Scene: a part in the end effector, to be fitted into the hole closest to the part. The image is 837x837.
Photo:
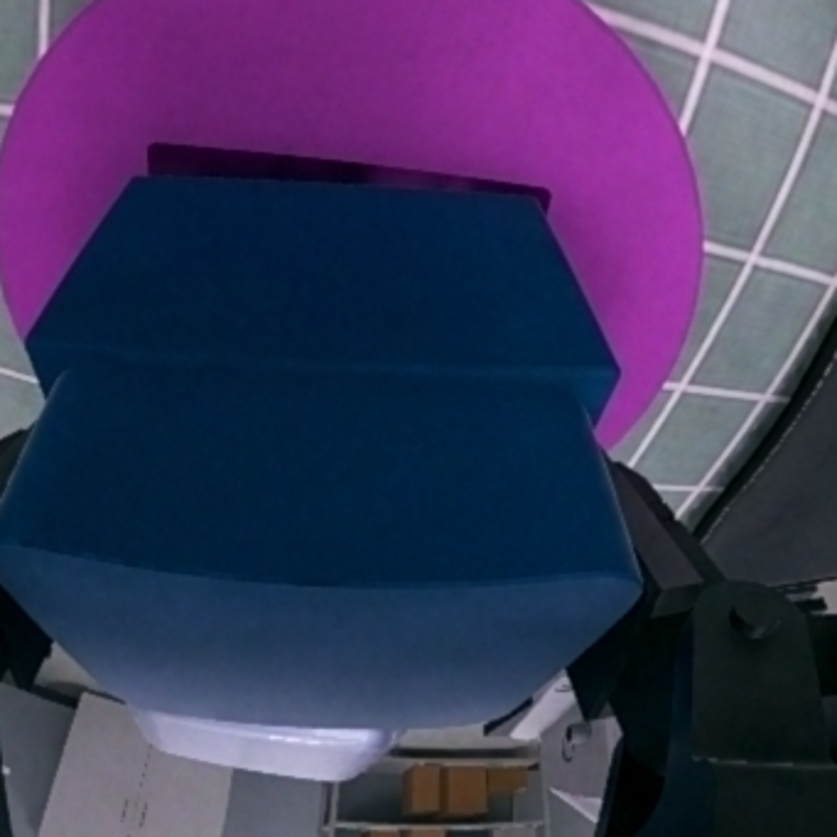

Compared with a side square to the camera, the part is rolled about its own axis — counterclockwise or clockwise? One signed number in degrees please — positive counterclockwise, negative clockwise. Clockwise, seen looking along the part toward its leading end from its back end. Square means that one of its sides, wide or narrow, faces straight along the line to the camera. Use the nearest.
1
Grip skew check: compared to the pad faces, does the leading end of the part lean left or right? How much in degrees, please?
0 degrees
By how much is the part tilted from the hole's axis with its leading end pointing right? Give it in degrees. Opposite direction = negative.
-4
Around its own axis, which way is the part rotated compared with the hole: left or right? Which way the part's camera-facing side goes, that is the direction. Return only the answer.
left
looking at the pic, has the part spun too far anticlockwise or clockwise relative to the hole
anticlockwise
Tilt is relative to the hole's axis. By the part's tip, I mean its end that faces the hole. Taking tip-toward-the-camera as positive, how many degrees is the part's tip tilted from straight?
4 degrees
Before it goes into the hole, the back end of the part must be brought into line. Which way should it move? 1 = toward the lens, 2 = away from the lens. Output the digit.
1
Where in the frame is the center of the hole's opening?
(330, 332)
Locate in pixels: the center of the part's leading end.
(325, 342)
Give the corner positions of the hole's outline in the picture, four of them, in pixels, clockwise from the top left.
(146, 141), (553, 188), (468, 465), (172, 428)
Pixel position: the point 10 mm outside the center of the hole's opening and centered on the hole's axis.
(325, 366)
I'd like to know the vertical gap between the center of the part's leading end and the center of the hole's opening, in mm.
5
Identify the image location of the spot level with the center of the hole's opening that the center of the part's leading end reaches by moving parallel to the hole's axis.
(328, 327)
